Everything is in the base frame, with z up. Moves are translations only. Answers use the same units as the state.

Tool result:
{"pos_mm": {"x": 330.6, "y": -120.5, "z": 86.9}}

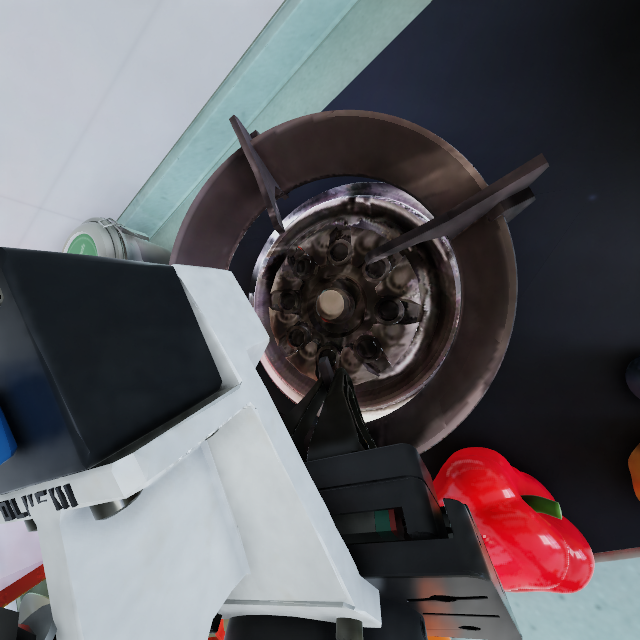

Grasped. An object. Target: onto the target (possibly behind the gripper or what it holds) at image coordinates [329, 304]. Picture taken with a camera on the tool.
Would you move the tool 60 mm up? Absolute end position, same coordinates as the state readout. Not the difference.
{"x": 330.6, "y": -120.5, "z": 146.9}
